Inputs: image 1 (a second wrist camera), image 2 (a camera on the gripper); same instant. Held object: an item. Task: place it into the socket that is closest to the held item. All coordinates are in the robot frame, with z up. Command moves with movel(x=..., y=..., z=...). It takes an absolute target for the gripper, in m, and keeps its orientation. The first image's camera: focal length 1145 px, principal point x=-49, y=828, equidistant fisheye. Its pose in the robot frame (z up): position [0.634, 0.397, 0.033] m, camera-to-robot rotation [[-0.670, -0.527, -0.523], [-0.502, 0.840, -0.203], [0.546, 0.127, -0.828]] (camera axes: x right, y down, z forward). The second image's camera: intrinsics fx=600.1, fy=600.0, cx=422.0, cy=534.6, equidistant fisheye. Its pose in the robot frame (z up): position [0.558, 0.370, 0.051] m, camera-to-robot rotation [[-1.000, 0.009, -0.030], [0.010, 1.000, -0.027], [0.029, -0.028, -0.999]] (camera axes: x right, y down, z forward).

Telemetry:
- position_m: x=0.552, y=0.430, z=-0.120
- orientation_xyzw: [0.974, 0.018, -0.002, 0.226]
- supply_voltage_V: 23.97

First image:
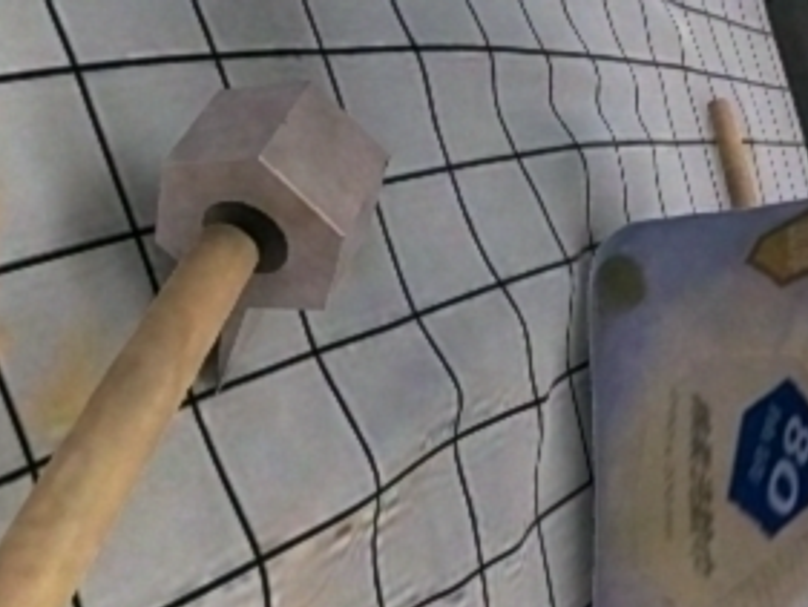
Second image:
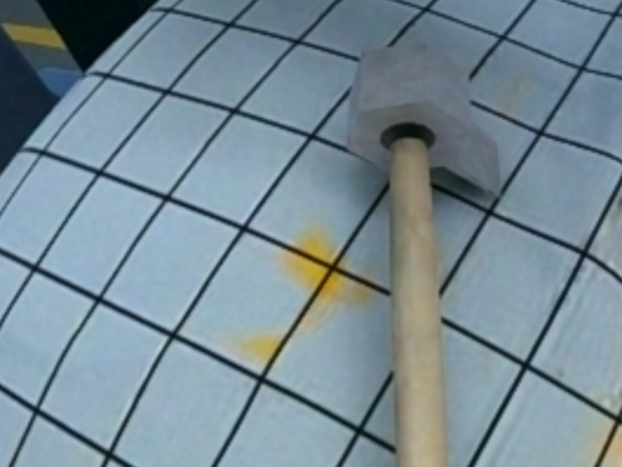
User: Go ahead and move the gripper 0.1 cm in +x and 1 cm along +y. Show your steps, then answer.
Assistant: Now at x=0.552, y=0.430, z=-0.120
Move by x=0.001, y=0.010, z=0.000
x: 0.552 + 0.001 = 0.553
y: 0.430 + 0.010 = 0.440
z: -0.120 + 0.000 = -0.120
Answer: movel(x=0.553, y=0.440, z=-0.120)

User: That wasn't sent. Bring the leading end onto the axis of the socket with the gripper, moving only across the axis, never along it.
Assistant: movel(x=0.552, y=0.430, z=-0.117)
